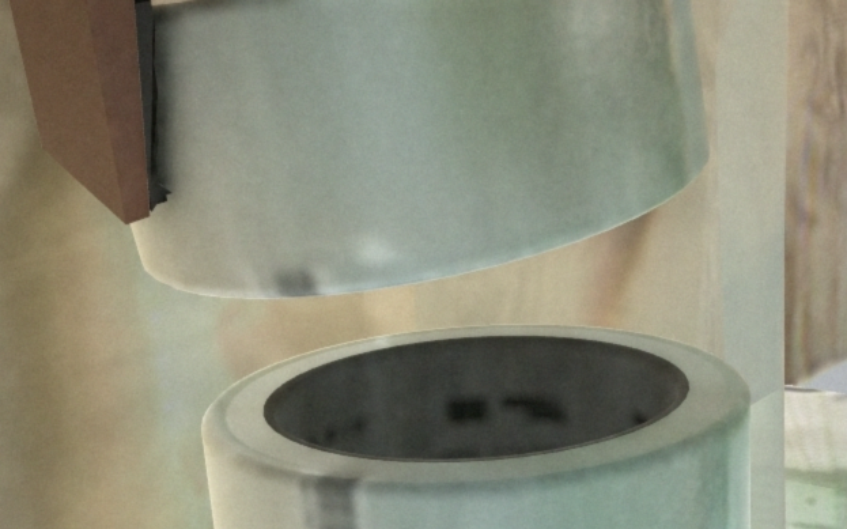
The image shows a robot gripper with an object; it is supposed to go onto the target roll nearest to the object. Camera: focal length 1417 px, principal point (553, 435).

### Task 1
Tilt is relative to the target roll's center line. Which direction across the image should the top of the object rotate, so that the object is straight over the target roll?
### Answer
Right
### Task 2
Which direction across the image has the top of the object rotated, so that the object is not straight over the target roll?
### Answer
Left
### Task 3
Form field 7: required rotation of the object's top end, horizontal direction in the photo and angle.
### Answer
Right, 8°
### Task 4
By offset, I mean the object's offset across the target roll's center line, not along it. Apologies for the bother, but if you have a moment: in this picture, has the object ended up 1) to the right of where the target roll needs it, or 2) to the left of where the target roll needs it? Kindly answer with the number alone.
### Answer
2
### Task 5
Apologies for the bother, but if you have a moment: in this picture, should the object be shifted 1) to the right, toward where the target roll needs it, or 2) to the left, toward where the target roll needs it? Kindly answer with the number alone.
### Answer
1
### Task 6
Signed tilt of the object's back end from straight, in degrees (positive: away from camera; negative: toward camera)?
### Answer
-5°
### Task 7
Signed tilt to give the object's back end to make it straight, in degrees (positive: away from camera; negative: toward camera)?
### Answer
+5°
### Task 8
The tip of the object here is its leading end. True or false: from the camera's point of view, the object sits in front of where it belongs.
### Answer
False
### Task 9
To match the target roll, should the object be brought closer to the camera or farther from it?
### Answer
Closer
